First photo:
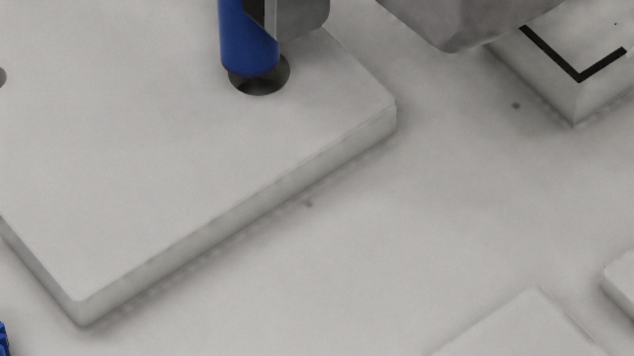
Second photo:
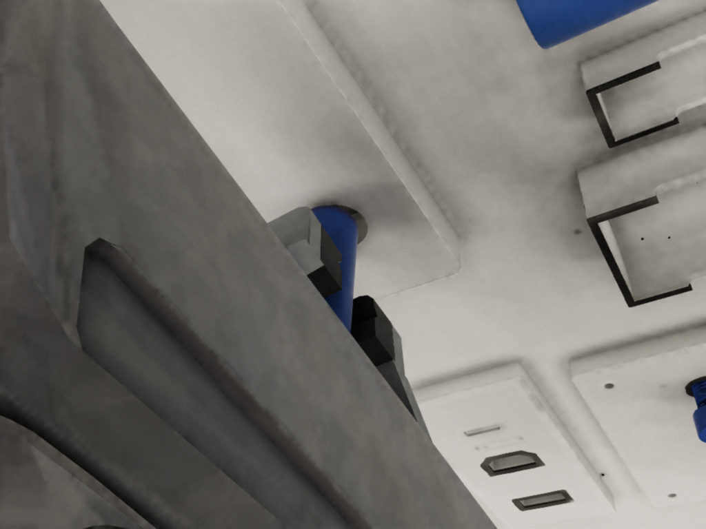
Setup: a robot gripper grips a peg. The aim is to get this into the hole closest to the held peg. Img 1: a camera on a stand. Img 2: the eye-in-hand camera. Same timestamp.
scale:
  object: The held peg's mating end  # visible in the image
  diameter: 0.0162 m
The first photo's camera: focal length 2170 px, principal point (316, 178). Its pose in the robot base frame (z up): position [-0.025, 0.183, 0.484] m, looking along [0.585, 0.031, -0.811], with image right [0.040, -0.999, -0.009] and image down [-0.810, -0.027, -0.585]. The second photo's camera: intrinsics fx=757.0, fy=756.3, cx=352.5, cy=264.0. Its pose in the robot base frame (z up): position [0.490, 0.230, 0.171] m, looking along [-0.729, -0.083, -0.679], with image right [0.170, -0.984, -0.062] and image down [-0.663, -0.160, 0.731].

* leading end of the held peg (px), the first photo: (250, 58)
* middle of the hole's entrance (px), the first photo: (259, 71)
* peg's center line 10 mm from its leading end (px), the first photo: (248, 31)
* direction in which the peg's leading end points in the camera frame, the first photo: [0.02, 0.68, 0.73]
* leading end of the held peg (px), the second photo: (328, 228)
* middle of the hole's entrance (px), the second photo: (337, 227)
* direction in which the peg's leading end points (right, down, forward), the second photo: [0.05, -0.64, 0.77]
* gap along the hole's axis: 0.29 cm
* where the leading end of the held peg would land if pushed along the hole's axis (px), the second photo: (329, 221)
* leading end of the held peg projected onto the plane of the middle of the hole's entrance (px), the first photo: (250, 65)

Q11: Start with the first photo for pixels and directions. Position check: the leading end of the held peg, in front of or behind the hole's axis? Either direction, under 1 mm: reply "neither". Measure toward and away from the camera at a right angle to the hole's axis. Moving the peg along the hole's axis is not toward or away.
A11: behind

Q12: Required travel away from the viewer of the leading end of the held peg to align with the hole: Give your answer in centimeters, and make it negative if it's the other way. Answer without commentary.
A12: -0.23

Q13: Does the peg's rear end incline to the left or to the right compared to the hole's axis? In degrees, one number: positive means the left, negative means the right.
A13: 0

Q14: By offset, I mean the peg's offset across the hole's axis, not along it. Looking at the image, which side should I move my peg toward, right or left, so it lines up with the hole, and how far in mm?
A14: Right, 2.2 mm

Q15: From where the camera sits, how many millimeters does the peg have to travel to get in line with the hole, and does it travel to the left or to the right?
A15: 2.2 mm, to the right

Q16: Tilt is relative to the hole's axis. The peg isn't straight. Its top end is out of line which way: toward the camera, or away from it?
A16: away
